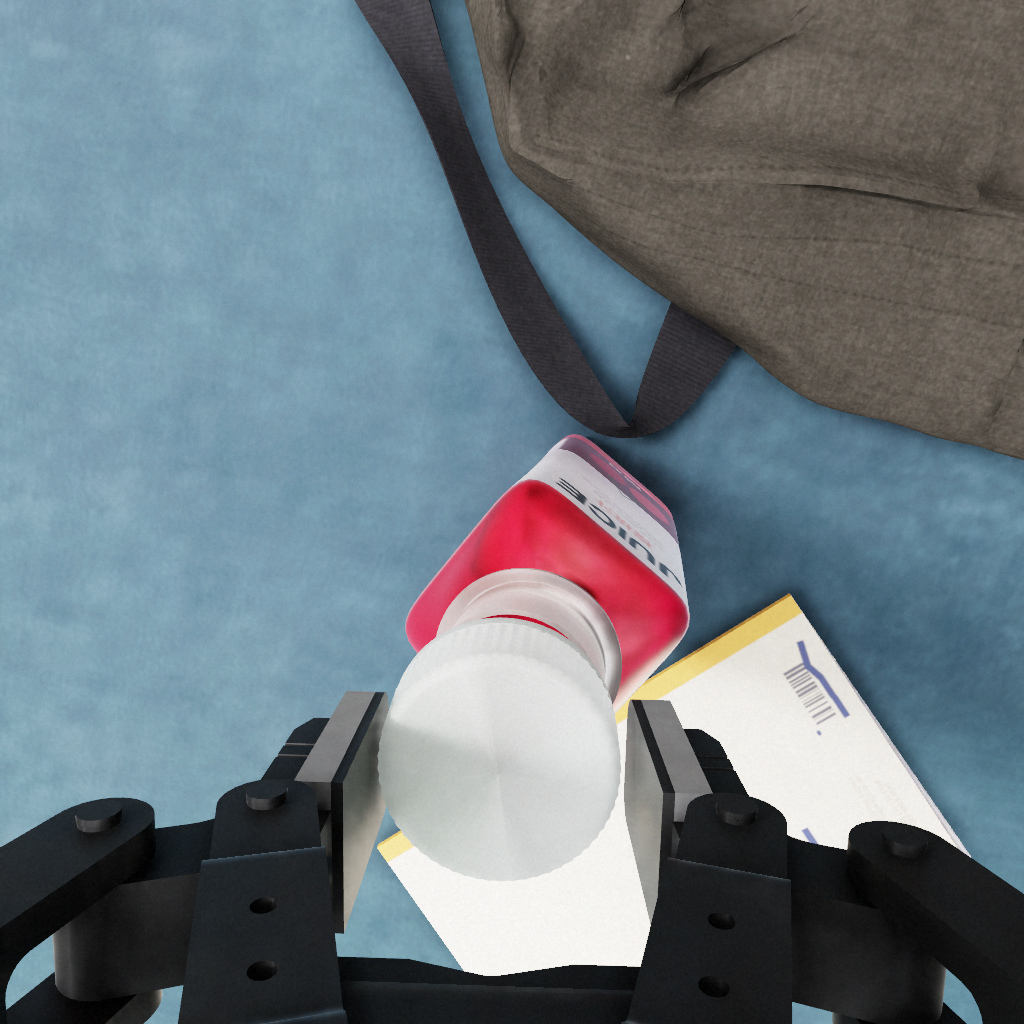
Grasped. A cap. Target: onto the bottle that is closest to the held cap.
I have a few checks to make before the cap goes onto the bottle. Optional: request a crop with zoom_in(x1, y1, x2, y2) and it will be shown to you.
zoom_in(330, 520, 690, 880)
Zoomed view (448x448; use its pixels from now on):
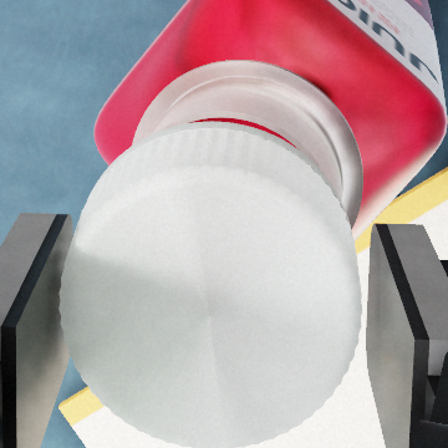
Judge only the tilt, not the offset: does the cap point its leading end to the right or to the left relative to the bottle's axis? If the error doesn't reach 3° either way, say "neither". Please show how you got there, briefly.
Leading end at (215, 254)
10 mm back along its center line: (213, 285)
If it were straight, that would be at (204, 284)
The difference has a component of 8.8 px to the right
At about 7.28 px/mm, that's 8.8 / 7.28 = 1.2 mm
Its tail end leans asin(1.2 / 10) = 7° that way, so its leading end points to the left
Answer: Left
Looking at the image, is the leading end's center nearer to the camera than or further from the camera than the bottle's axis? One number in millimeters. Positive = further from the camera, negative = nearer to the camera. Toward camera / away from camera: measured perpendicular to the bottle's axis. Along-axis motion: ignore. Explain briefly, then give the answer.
Leading end at (215, 254), bottle at (227, 218)
Gap along the axis ≈ 9.7 mm
Pushed straight on, it lands at (225, 229)
Its miss has a component of 10.6 px further from the camera
Scale that way ≈ 6.02 px/mm
Offset = 10.6 / 6.02 = 1.8 mm
Answer: 1.8
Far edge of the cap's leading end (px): (169, 375)
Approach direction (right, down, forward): [0.15, -0.17, 0.97]
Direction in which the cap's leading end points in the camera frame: [0.02, -0.19, 0.98]
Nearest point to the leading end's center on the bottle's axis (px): (217, 243)
